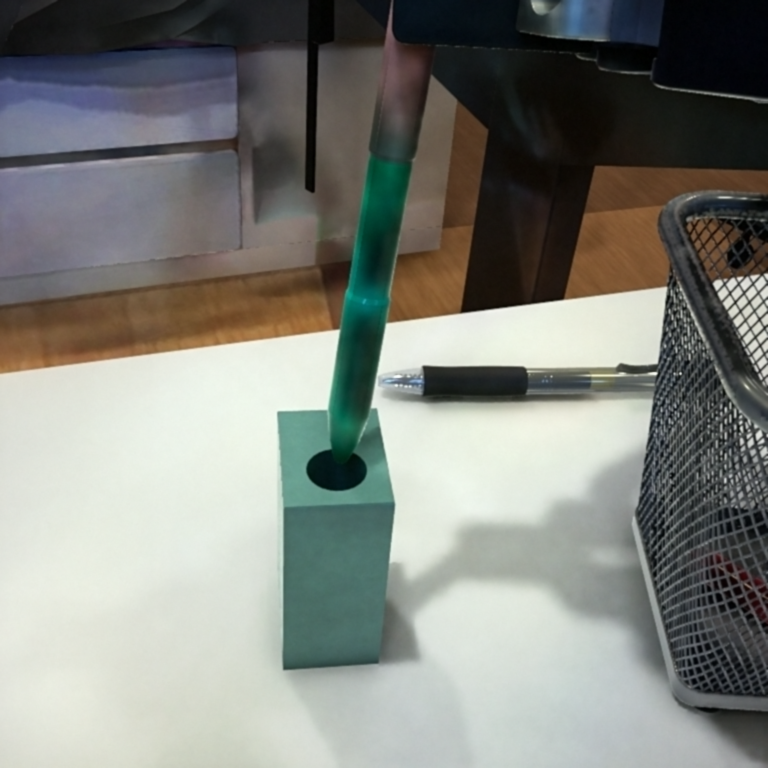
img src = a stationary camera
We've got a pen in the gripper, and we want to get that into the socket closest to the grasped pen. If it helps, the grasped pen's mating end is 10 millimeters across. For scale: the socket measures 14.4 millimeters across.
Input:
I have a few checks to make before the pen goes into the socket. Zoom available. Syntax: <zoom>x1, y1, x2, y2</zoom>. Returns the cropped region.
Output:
<zoom>230, 300, 450, 520</zoom>
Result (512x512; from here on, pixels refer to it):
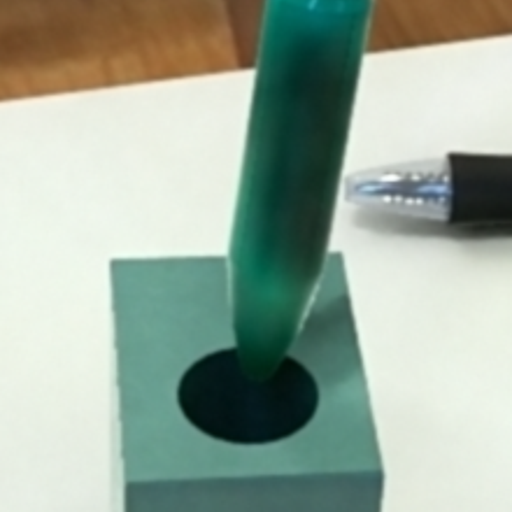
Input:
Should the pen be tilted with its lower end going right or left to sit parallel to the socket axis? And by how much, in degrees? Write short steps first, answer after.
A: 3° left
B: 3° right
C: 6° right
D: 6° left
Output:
Lower end at (256, 374)
30 mm back along its center line: (301, 107)
If it were straight, that would be at (269, 139)
The difference has a component of 30.9 px right
At about 10.54 px/mm, that's 30.9 / 10.54 = 2.9 mm
Its top leans asin(2.9 / 30) = 6° that way, so its lower end points left
=> C
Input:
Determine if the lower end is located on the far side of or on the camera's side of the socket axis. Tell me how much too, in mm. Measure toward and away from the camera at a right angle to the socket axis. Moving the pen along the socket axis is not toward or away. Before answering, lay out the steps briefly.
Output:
Lower end at (256, 374), socket at (248, 394)
Gap along the axis ≈ 1.2 mm
Pushed straight in, it lands at (256, 383)
Its miss has a component of 11.6 px away from the camera
Scale that way ≈ 6.75 px/mm
Offset = 11.6 / 6.75 = 1.7 mm
=> far side, 1.7 mm
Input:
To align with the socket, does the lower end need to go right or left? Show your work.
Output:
Lower end at (256, 374), socket at (248, 394)
Gap along the axis ≈ 1.2 mm
Pushed straight in, it lands at (256, 383)
Its miss has a component of 7.6 px right
Scale that way ≈ 9.81 px/mm
Offset = 7.6 / 9.81 = 0.8 mm
=> left
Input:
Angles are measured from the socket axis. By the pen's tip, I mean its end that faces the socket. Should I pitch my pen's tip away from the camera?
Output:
Yes.
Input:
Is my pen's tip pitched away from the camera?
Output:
No.
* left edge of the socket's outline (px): (176, 391)
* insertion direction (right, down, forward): [-0.07, 0.78, 0.62]
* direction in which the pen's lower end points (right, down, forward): [-0.16, 0.89, 0.42]
